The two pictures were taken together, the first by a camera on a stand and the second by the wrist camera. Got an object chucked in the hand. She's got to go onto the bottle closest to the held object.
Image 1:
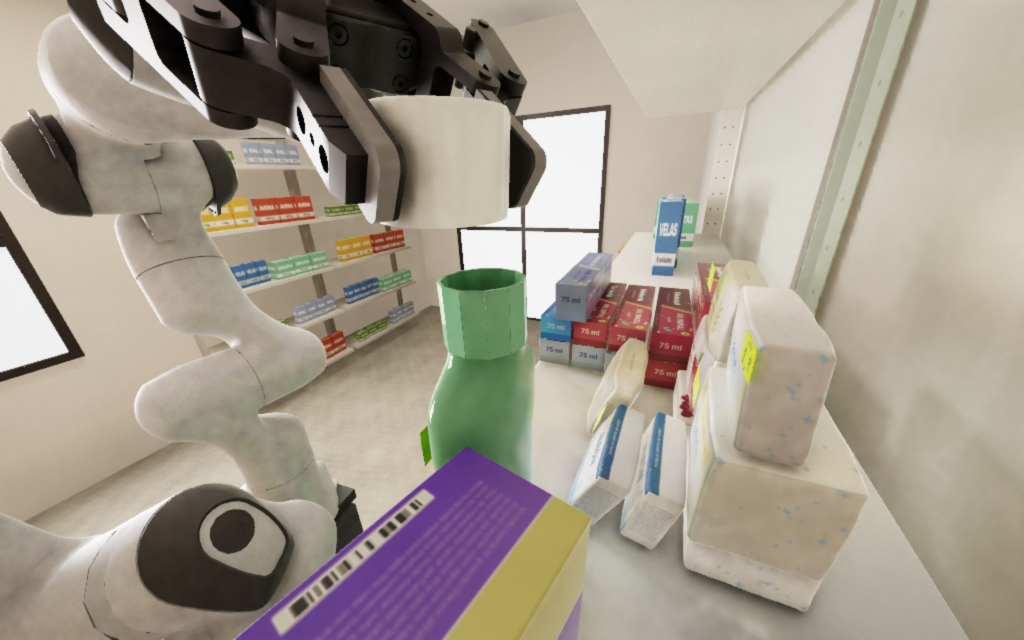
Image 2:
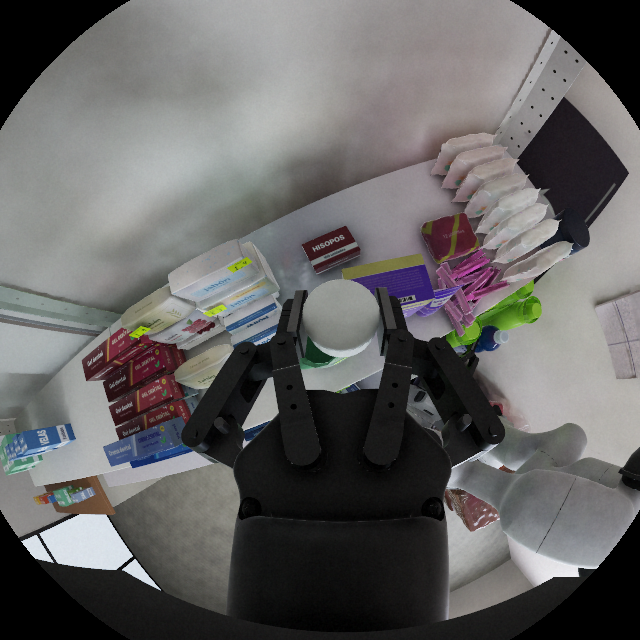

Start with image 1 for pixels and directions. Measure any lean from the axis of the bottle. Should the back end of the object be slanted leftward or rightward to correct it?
It should be slanted leftward.
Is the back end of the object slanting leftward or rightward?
It slants rightward.
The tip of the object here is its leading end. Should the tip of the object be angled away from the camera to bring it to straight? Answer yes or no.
no
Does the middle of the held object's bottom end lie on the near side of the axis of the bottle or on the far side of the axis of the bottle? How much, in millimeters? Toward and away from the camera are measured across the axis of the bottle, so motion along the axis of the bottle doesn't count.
near side, 19 mm
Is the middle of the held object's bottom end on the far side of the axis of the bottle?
no
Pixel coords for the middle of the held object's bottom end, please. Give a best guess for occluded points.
(445, 216)
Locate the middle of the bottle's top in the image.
(481, 278)
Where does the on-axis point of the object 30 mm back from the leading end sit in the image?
(437, 112)
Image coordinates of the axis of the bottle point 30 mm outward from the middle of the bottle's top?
(476, 203)
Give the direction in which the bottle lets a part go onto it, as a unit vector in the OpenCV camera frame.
[0.04, 0.92, 0.38]
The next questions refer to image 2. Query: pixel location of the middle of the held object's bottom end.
(341, 326)
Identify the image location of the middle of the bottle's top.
(316, 343)
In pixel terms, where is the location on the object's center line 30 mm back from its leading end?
(341, 315)
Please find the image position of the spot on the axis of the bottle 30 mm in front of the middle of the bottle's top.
(311, 341)
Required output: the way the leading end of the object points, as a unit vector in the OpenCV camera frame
[0.09, 0.21, 0.97]
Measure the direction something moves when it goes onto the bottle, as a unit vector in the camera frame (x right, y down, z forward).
[0.09, 0.13, 0.99]
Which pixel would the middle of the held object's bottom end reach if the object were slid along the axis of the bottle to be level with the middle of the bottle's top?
(342, 329)
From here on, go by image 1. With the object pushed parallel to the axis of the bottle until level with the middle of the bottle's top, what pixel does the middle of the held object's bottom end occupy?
(453, 294)
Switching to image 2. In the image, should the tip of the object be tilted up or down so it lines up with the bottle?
up
